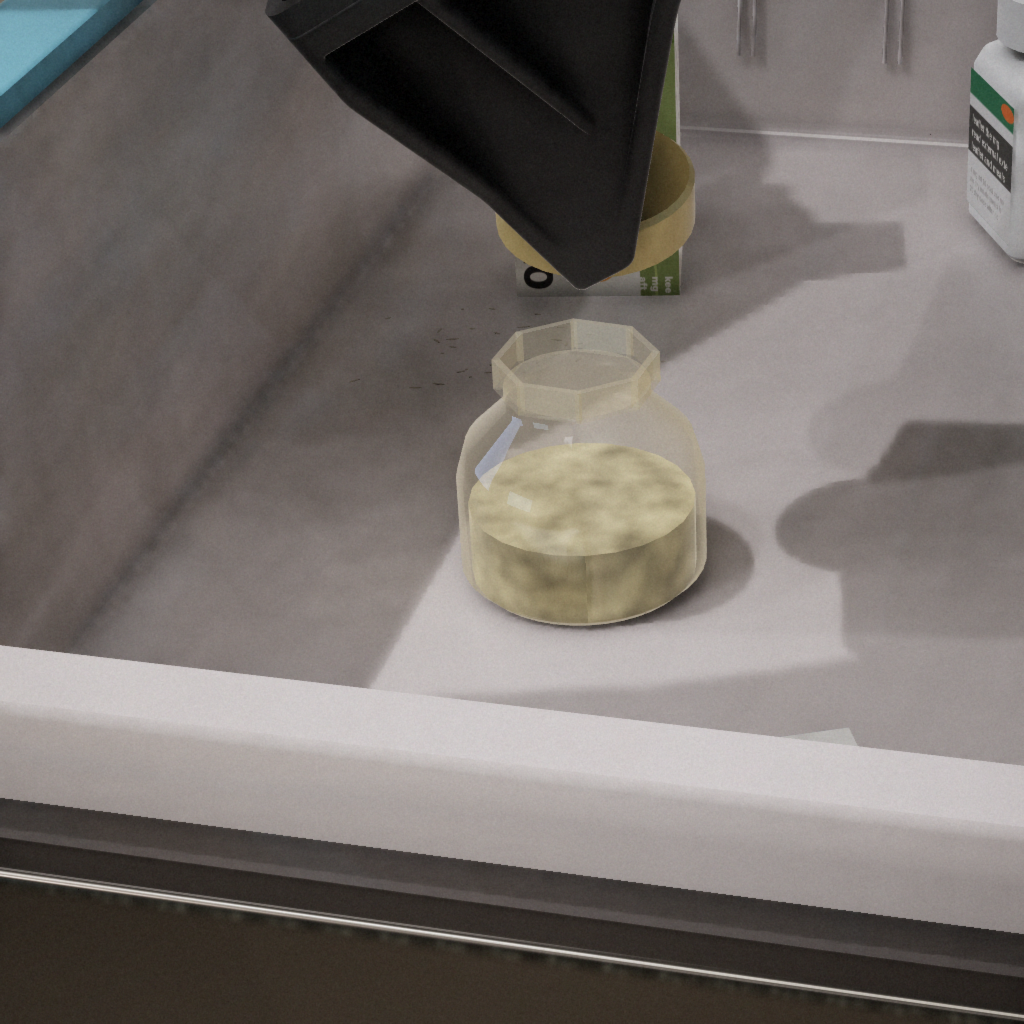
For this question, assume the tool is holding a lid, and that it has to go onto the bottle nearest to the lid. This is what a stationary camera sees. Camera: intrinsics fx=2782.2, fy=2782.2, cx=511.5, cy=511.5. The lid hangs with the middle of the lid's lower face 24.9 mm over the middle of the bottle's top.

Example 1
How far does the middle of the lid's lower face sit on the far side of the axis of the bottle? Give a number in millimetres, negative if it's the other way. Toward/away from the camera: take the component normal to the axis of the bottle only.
7.2

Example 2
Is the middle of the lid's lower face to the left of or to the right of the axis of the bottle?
right

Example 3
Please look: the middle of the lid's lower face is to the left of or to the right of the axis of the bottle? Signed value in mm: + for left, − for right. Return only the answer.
-4.7

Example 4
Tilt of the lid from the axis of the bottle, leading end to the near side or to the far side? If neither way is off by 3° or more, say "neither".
far side

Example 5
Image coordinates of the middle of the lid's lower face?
(595, 217)

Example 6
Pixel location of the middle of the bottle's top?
(575, 355)

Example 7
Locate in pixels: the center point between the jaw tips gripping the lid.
(614, 207)

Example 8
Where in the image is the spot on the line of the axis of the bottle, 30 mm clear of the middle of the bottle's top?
(569, 208)

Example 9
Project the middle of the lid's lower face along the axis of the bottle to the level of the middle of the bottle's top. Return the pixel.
(600, 337)

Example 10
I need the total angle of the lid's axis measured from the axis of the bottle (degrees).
12°
